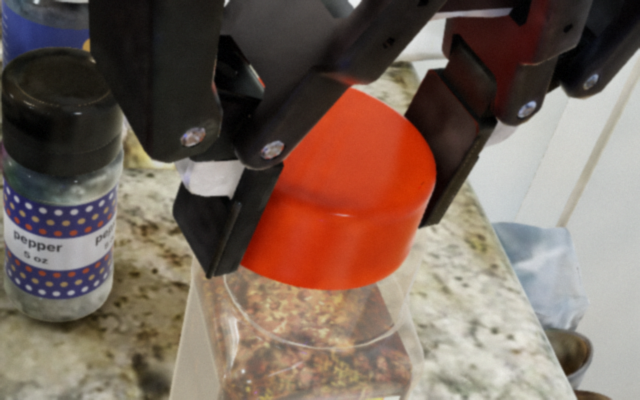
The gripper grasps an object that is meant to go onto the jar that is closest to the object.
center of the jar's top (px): (333, 218)
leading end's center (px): (302, 207)
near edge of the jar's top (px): (316, 284)
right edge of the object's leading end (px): (412, 241)
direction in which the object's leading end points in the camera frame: [-0.25, 0.75, 0.61]
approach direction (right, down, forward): [-0.20, 0.75, 0.63]
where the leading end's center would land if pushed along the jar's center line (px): (296, 232)

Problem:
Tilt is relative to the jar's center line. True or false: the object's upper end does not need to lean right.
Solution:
true

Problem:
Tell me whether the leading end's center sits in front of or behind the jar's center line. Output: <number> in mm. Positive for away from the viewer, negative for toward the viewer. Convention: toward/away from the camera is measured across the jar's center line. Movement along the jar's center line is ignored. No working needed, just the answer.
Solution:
-9

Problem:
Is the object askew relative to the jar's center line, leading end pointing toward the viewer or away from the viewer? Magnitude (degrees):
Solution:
2 degrees toward
